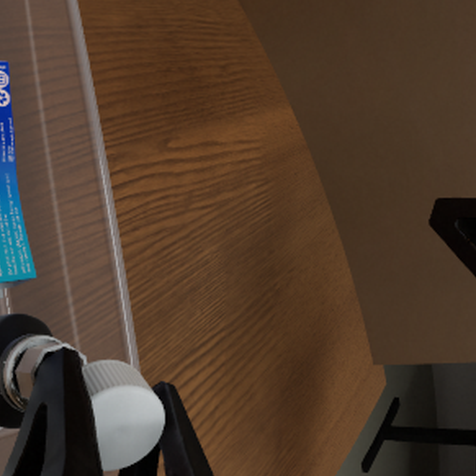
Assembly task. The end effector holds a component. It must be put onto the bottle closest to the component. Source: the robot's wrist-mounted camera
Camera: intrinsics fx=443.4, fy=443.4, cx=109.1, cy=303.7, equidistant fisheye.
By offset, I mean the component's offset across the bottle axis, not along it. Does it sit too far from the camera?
Yes.

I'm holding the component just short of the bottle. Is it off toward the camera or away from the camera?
It's off away from the camera.

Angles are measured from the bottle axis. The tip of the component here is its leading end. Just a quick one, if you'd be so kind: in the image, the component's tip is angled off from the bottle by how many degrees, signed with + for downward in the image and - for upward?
-26°

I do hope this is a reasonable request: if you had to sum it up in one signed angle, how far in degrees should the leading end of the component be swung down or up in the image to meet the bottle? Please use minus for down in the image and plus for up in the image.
-26°

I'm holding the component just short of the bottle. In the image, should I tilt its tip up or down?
Down

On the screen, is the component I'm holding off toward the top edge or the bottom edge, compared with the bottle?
bottom

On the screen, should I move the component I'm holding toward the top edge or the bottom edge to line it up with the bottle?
top

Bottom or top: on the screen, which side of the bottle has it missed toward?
bottom

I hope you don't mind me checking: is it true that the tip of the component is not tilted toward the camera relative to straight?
Yes

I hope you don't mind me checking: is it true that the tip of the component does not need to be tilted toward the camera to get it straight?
No

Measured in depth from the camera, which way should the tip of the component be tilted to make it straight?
Toward the camera
